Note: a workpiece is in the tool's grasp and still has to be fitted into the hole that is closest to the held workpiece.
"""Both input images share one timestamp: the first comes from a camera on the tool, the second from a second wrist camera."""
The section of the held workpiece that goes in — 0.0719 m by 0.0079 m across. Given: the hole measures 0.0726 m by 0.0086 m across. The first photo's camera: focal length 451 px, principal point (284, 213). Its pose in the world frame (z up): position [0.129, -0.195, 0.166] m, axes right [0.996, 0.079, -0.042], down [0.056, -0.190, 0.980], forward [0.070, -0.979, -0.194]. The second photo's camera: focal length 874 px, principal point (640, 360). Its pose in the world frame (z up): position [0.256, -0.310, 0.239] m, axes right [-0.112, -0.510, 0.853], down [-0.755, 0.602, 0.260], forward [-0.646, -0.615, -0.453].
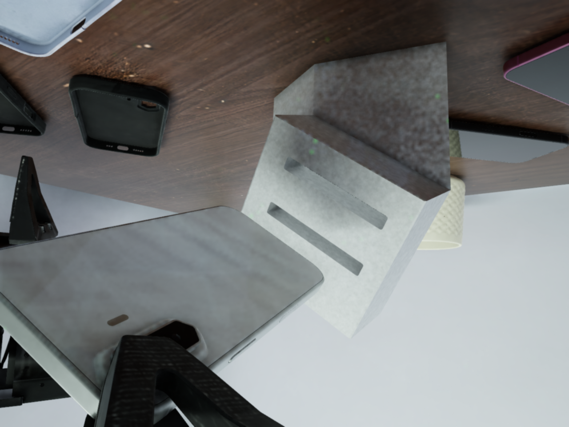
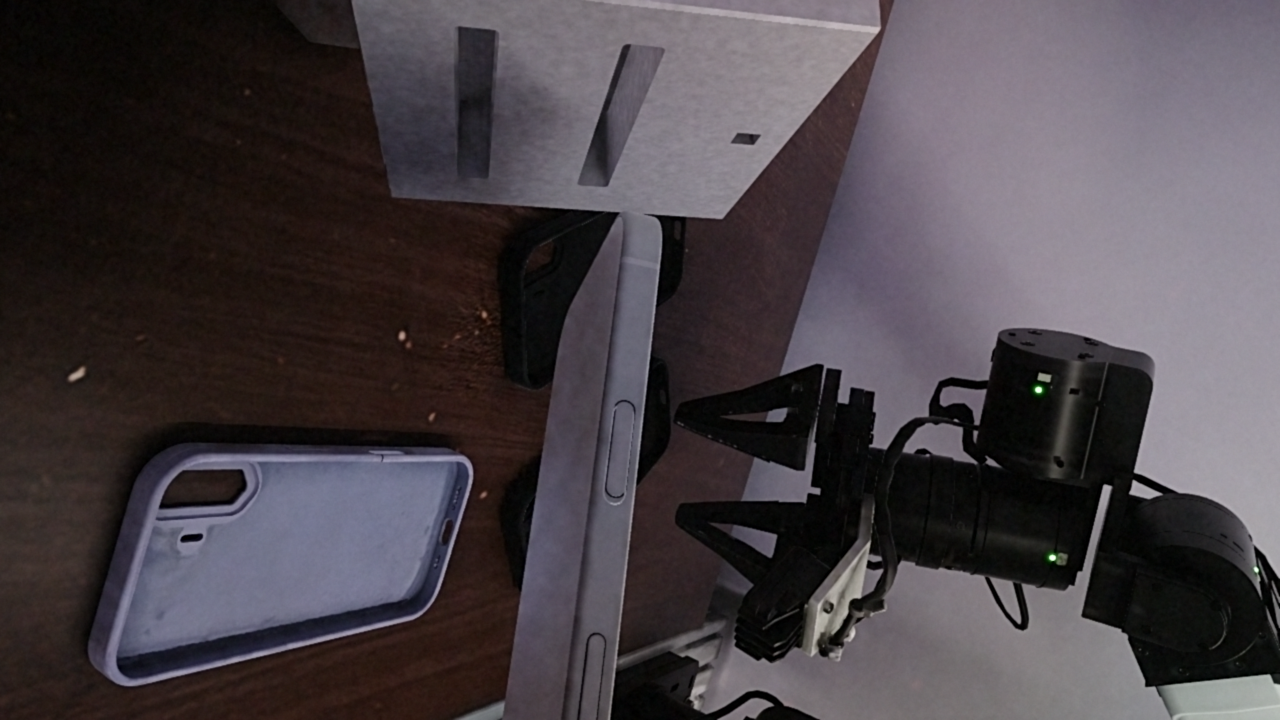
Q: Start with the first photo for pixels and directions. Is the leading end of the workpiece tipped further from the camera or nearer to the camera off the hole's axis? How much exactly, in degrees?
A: 12° further
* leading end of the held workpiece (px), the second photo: (606, 266)
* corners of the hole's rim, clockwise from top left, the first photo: (270, 201), (363, 264), (357, 276), (266, 212)
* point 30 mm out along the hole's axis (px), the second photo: (614, 250)
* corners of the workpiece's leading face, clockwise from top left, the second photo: (621, 203), (658, 211), (595, 314), (566, 308)
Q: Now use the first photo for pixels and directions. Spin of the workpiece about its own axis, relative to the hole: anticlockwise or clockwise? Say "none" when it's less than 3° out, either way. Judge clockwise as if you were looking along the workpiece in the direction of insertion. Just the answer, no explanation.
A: clockwise
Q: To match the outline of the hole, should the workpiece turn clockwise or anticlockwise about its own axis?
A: anticlockwise
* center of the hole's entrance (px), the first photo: (312, 237)
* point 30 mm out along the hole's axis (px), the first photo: (283, 248)
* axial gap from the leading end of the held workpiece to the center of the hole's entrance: 32.4 mm
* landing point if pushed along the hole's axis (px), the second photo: (607, 136)
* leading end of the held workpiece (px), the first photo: (275, 243)
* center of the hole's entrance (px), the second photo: (614, 127)
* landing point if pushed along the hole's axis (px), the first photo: (306, 231)
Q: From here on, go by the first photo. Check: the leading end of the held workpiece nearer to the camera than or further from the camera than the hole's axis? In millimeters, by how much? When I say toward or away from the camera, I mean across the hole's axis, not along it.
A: 2.5 mm further
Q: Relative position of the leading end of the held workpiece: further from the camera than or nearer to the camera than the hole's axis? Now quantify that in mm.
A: 2.5 mm further
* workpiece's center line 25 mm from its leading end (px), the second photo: (593, 366)
